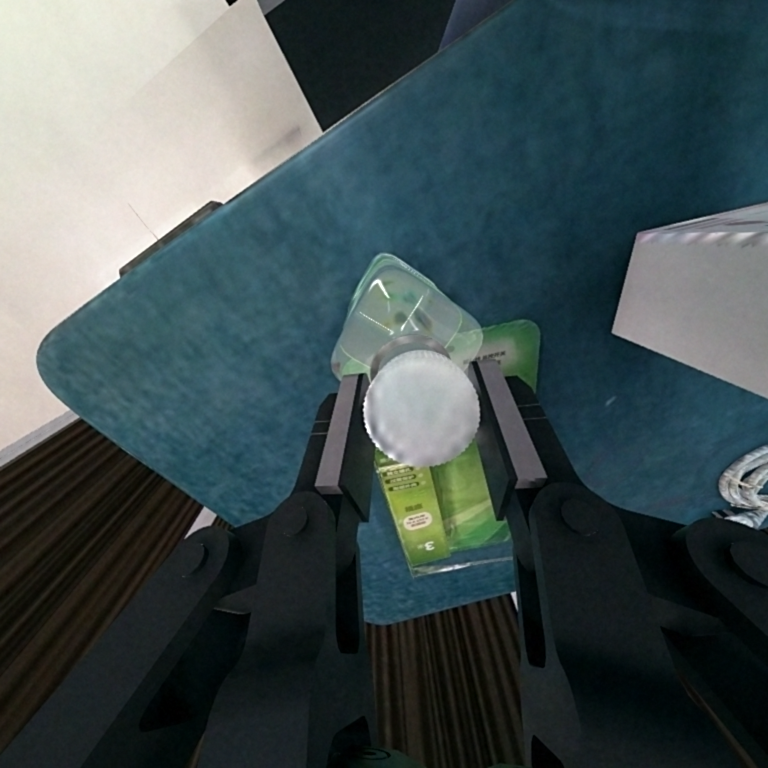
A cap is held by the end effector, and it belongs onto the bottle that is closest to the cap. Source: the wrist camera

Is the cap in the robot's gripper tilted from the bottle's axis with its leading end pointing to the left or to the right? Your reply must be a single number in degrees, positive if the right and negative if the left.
4

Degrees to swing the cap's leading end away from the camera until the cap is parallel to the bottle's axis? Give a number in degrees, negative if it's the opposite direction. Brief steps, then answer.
If it were straight, the cap would be seen about 34° from end-on
It's seen about 16° from end-on
Its back end leans 34 - 16 = 18° nearer to the camera, so its leading end points further from the camera
Answer: -18

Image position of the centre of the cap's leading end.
(420, 397)

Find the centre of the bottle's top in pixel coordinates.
(411, 374)

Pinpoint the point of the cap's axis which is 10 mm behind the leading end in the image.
(420, 407)

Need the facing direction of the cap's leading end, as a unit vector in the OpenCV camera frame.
[0.13, -0.23, 0.96]

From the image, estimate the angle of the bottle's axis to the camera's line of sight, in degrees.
29

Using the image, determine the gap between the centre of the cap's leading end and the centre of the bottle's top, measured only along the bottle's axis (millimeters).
16.3

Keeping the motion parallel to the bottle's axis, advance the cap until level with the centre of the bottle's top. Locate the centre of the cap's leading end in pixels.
(413, 375)
